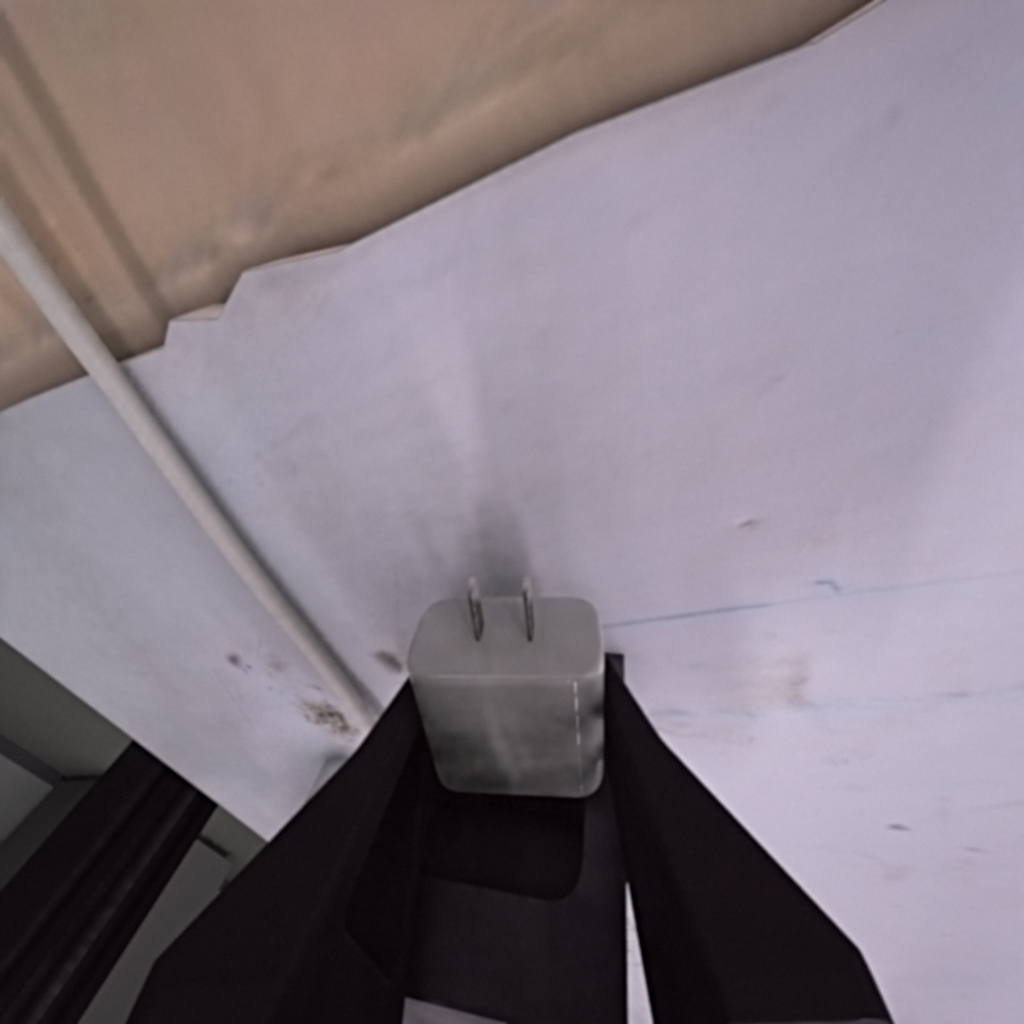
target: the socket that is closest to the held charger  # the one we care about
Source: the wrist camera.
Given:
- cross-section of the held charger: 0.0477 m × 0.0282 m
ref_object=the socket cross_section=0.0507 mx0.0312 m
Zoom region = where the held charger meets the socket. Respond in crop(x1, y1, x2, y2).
crop(350, 510, 790, 950)
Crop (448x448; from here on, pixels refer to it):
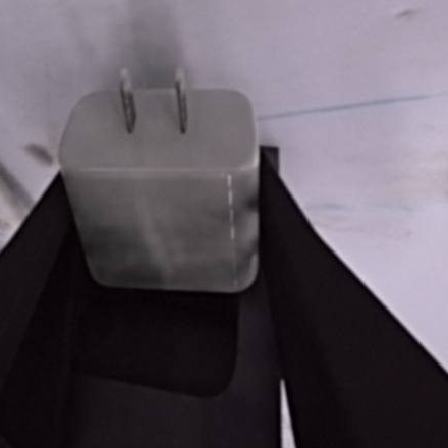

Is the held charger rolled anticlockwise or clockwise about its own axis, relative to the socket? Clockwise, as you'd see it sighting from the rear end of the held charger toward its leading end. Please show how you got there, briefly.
Across its leading end, its midline runs from (97, 243) to (254, 248)
Matched to the socket, that would run from (99, 236) to (254, 255)
So it's rolled about 6° anticlockwise
Answer: anticlockwise

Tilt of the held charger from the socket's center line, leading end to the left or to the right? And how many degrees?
0°

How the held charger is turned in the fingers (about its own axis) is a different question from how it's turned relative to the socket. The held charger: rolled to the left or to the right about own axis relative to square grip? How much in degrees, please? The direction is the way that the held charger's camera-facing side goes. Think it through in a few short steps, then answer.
Across its leading end, its midline runs from (97, 243) to (254, 248)
Square in the fingers, that would run from (96, 249) to (253, 241)
So it's rolled about 5° to the left
Answer: 5° left

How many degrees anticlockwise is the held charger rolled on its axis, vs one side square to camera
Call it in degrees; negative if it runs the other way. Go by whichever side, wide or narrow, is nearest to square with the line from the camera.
-12

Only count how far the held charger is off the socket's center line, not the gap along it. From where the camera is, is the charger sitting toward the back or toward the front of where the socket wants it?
back

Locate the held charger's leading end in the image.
(174, 245)

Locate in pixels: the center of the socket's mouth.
(143, 313)

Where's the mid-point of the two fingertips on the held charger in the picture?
(165, 167)

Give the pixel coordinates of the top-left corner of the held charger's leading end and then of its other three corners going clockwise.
(106, 204), (251, 207), (257, 296), (86, 288)

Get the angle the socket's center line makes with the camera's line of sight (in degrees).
24

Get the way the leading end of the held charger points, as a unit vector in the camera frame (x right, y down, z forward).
[0.09, 0.86, 0.50]

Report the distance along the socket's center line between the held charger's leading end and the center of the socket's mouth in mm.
2.9 mm

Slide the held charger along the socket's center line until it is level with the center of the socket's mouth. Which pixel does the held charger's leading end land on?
(174, 250)
